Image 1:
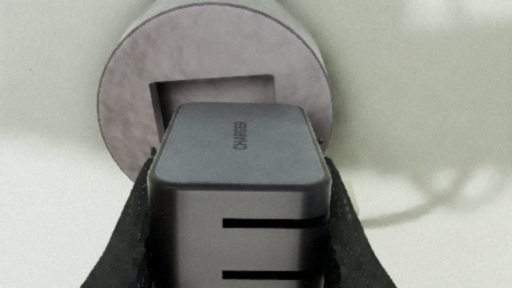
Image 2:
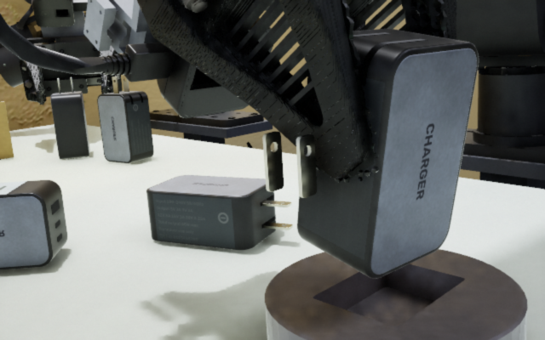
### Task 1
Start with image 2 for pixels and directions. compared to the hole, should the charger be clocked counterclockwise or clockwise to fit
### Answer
counterclockwise
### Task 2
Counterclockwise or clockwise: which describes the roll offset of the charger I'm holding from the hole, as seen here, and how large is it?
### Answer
Clockwise, 6°.
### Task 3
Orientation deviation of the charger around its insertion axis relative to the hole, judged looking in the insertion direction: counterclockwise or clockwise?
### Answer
clockwise
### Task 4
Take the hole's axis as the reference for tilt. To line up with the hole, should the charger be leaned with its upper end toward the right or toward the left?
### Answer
Its upper end should be leaned toward the left.
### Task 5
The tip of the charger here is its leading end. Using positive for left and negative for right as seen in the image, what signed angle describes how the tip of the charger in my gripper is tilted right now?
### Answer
8°
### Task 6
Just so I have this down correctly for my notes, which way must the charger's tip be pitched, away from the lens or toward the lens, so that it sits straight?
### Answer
Toward
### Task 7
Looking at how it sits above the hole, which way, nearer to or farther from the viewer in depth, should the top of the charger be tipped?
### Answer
Away from the viewer
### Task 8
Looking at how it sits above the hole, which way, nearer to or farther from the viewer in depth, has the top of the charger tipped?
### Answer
Toward the viewer
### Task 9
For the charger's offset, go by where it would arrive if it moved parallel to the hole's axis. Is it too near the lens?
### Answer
Yes
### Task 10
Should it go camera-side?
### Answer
No.
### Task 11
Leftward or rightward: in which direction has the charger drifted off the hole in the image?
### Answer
Leftward
